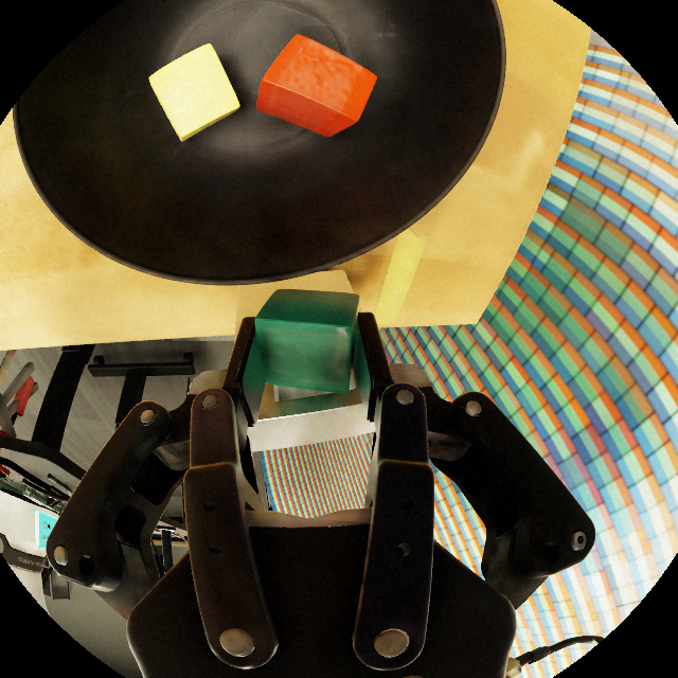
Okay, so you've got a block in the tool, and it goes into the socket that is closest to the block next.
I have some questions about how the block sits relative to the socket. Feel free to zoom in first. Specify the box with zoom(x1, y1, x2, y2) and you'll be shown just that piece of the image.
zoom(230, 290, 420, 480)
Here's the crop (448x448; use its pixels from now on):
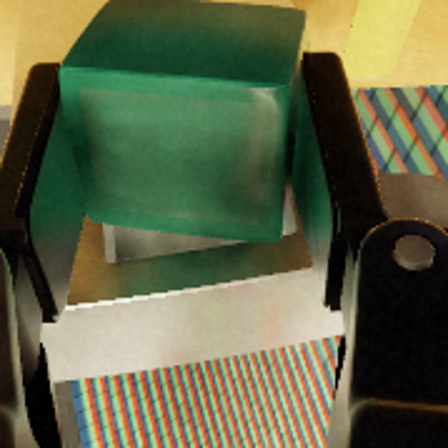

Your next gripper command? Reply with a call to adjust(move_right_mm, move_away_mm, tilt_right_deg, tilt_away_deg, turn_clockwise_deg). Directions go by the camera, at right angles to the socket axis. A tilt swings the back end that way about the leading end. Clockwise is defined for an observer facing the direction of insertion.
adjust(-0.1, 3.3, -1, -10, -19)

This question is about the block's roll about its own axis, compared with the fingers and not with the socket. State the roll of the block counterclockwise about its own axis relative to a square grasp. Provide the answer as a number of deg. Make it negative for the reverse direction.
-10

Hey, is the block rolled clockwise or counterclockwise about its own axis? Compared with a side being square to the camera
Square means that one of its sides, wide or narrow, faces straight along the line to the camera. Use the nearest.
Clockwise
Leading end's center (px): (196, 193)
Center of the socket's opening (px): (196, 193)
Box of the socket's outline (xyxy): [96, 132, 306, 263]
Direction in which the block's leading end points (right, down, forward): [-0.04, 0.80, 0.60]
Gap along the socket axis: 4 mm
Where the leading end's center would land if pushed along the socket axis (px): (197, 207)
